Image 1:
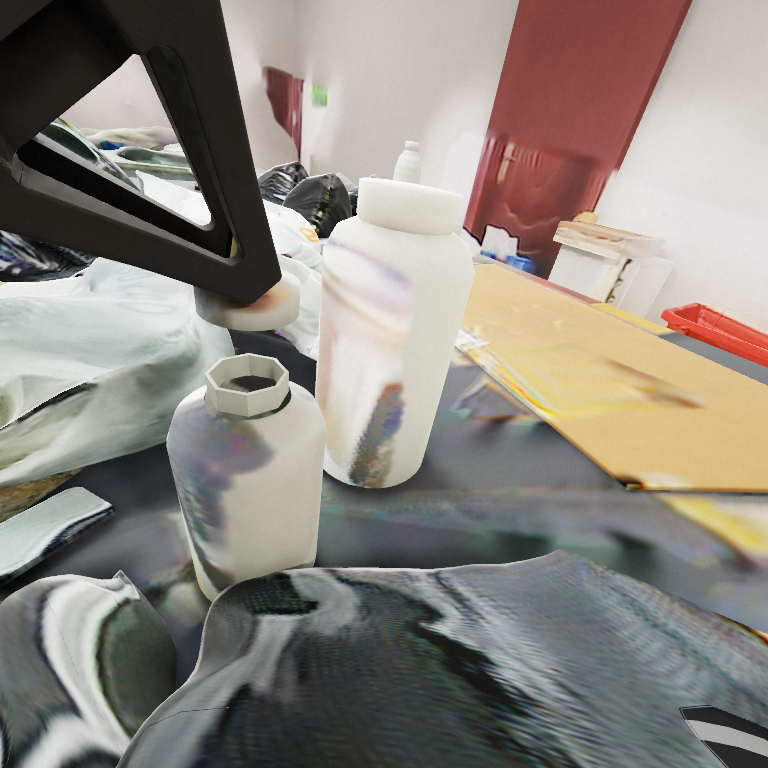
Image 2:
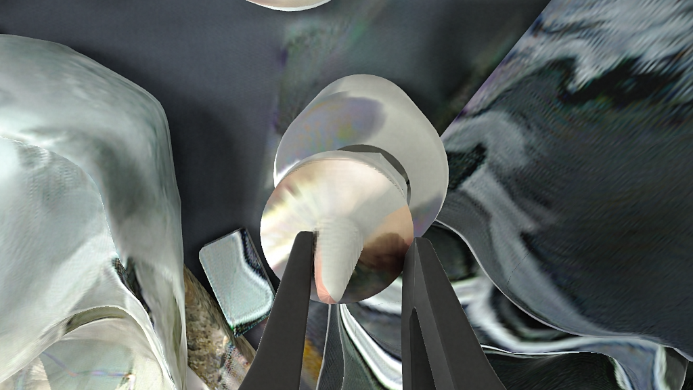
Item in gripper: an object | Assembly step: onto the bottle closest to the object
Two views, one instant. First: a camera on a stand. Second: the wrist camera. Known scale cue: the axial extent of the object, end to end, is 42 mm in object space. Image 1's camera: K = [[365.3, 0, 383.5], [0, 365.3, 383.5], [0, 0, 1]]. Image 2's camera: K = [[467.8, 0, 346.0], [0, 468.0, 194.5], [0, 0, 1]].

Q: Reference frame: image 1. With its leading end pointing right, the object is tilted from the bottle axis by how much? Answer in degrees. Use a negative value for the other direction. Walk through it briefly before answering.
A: Leading end at (249, 311)
10 mm back along its center line: (249, 285)
If it were straight, that would be at (248, 285)
The difference has a component of 0.6 px right
At about 2.87 px/mm, that's 0.6 / 2.87 = 0.2 mm
Its back end leans asin(0.2 / 10) = 1° that way, so its leading end points left
Final answer: -1
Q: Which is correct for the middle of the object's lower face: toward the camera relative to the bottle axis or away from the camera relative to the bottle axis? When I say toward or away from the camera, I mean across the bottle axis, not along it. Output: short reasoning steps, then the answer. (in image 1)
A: Image 1: leading end at (249, 311), bottle at (247, 372)
Image 2: leading end at (338, 218), bottle at (359, 204)
Let g be the gap along the axis, d the offset away from image 1's camera, and s the offset to the right in image 1
s ≈ 2.1 mm
In image 1 it looks 23.4 mm out along the axis: 0.85 g + 0.53 d = 23.4
In image 2 it looks -5.6 mm across the axis (right is positive): -0.93 d + 0.36 s = -5.6
Solving: g = 23.3 mm, d = 6.8 mm
Final answer: away
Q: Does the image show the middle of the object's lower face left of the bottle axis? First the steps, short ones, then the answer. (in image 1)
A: Leading end at (249, 311), bottle at (247, 372)
Gap along the axis ≈ 23.4 mm
Pushed straight on, it lands at (252, 363)
Its miss has a component of 5.4 px right
Scale that way ≈ 2.58 px/mm
Offset = 5.4 / 2.58 = 2.1 mm
Final answer: no
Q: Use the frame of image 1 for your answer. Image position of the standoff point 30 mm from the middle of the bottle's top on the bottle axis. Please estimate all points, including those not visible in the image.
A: (243, 301)
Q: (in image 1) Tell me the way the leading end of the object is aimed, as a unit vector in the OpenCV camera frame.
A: [-0.17, 0.83, 0.54]
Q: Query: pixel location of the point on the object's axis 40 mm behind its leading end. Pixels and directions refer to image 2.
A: (330, 290)
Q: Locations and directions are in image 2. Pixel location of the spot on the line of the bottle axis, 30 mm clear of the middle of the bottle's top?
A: (359, 243)
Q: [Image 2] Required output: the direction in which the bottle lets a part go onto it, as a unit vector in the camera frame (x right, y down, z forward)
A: [0.03, -0.31, 0.95]
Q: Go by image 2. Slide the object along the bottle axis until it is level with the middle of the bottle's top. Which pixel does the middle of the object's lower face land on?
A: (342, 191)
